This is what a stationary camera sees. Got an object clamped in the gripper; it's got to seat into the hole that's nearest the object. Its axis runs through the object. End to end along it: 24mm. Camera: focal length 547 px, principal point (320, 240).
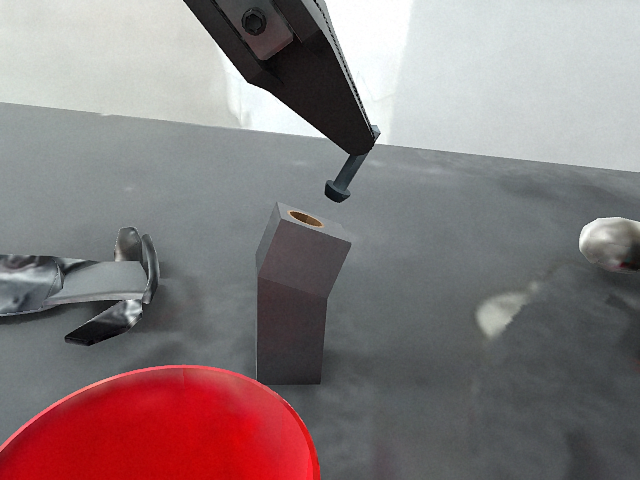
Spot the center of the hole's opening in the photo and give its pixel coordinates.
(305, 218)

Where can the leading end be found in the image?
(332, 198)

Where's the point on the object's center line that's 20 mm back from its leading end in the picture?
(369, 136)

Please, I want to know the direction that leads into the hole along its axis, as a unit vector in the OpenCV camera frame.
[-0.38, 0.88, 0.27]

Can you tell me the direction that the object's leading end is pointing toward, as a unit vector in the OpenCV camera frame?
[-0.48, 0.78, 0.40]

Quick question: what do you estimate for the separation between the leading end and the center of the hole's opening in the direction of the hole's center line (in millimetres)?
8.5 mm

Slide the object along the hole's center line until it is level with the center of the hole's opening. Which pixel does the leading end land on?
(320, 226)

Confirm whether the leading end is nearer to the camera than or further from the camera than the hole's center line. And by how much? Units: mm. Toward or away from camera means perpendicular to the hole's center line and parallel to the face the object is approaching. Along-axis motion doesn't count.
nearer, 1.3 mm

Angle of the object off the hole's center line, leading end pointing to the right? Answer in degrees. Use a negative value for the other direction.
-7

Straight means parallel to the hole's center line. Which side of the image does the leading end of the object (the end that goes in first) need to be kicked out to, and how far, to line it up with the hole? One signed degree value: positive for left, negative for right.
-7°

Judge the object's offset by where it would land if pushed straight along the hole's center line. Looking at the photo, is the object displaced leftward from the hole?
No

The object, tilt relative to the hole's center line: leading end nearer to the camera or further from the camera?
further

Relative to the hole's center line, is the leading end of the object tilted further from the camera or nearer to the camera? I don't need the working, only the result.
further
